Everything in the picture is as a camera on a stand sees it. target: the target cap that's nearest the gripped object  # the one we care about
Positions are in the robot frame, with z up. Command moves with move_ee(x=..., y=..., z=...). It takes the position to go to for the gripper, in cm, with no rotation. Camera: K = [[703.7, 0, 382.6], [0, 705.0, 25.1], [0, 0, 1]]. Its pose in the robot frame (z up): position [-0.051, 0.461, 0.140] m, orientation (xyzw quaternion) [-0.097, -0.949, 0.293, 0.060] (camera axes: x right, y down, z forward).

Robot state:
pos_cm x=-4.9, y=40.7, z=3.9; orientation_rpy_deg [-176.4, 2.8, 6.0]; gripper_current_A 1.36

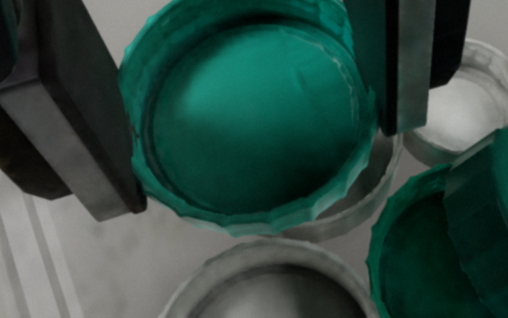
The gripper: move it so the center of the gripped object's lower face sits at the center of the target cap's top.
move_ee(x=-5.7, y=40.0, z=1.8)

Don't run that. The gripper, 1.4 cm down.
move_ee(x=-4.9, y=40.7, z=2.5)
